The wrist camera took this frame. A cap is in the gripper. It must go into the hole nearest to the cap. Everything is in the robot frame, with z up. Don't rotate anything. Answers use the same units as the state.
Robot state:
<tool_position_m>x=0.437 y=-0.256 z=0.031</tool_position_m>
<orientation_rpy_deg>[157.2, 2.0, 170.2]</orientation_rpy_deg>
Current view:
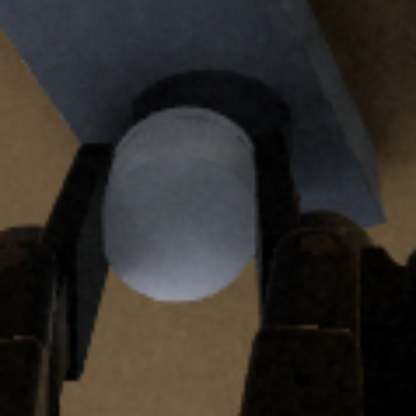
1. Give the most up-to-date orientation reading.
[157.2, 2.0, 170.2]
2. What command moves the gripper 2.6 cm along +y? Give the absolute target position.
x=0.437 y=-0.230 z=0.031
